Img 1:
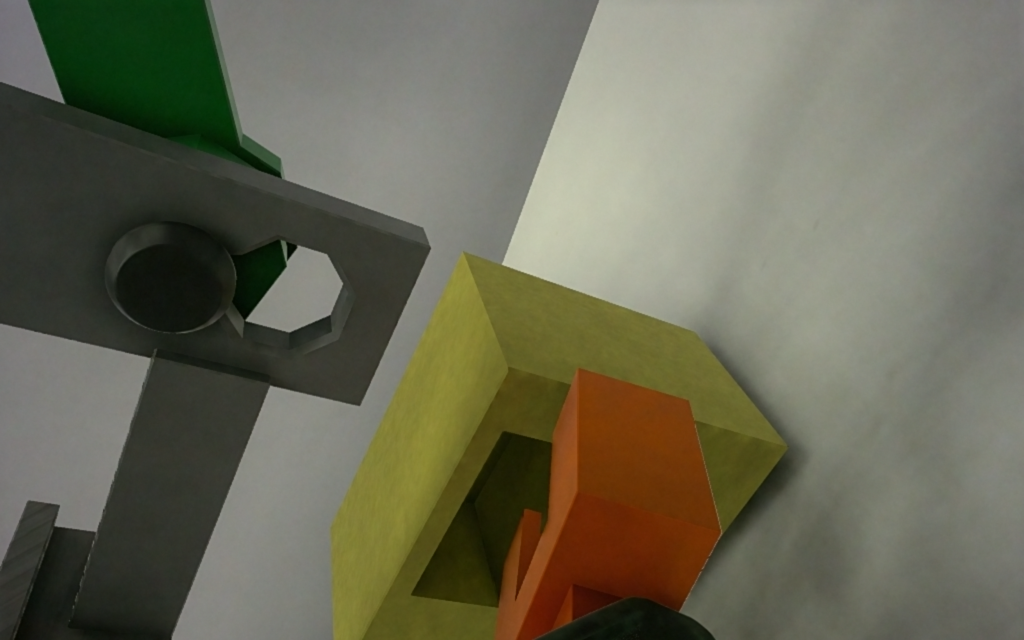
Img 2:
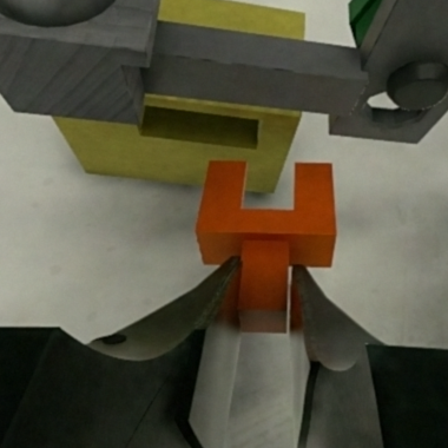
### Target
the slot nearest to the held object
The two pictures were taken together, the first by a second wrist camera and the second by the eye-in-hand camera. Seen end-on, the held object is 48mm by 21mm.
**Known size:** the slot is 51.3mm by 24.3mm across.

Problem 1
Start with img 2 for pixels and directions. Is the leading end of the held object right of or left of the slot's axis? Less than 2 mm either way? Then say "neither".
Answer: Right
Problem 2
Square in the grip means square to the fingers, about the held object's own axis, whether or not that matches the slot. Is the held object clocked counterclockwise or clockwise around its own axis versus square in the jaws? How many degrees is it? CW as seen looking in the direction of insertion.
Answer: 1° counterclockwise
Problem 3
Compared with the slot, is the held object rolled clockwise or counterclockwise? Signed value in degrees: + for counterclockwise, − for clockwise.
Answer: 10
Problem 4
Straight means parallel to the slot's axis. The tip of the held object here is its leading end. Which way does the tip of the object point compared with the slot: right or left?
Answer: Right
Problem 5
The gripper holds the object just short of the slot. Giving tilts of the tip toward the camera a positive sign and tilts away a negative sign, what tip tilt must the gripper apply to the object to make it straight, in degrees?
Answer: +18°
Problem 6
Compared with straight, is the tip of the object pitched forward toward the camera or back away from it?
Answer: The tip is pitched back away from the camera.
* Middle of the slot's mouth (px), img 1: (501, 526)
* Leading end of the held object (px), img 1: (590, 486)
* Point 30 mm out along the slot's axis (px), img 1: (533, 638)
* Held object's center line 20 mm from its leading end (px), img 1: (592, 560)
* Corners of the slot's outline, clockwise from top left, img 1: (503, 430), (598, 454), (500, 608), (410, 595)
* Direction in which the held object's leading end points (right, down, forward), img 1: [0.08, -0.42, 0.90]
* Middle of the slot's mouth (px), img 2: (198, 128)
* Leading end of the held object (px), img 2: (271, 179)
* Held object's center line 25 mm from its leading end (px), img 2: (267, 228)
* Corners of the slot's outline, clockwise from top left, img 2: (130, 103), (262, 120), (256, 149), (139, 135)
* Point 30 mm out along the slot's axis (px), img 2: (189, 193)
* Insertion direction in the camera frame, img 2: [0.04, -0.92, 0.38]
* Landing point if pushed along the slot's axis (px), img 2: (273, 136)
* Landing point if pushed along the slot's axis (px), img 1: (561, 420)
